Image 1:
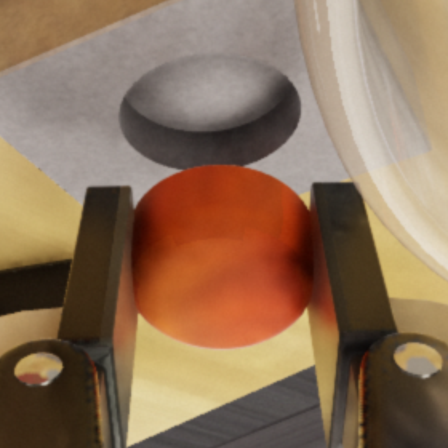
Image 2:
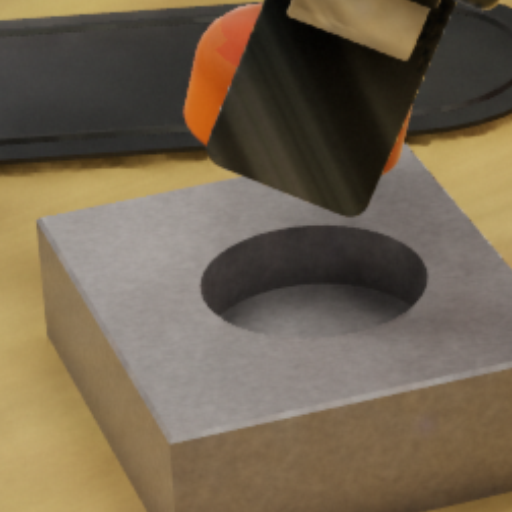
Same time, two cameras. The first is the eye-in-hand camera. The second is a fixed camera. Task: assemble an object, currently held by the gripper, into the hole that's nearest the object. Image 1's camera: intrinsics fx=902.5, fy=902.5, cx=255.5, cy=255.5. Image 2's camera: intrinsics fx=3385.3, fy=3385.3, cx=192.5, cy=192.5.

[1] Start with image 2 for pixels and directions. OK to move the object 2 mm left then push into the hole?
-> No. That move goes the wrong way. Swing the object's tail end 14° left and 3° toward the camera, pivoting on its leading end. Shift the object 2 mm right. Then slide it straight in.
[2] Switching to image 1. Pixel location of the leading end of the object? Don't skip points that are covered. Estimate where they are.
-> (222, 233)
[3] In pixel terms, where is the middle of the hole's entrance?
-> (210, 117)
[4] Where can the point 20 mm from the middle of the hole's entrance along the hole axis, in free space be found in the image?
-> (219, 214)
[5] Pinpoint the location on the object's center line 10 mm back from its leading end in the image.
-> (221, 278)
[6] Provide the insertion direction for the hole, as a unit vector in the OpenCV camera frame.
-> [-0.09, -0.86, 0.51]
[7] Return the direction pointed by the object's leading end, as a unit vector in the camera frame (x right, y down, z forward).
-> [-0.01, -0.71, 0.70]
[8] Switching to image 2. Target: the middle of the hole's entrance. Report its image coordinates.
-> (313, 280)
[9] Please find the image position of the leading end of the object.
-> (291, 136)
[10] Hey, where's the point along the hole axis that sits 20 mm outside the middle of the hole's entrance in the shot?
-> (306, 150)
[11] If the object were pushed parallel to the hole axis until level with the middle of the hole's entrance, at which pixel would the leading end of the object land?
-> (299, 280)
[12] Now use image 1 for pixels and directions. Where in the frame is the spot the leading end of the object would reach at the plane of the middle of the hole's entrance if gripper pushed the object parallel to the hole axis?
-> (212, 124)
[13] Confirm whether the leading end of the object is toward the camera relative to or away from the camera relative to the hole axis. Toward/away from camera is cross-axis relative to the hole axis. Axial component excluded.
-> Away
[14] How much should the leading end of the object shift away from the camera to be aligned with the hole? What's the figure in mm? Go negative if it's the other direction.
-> -2
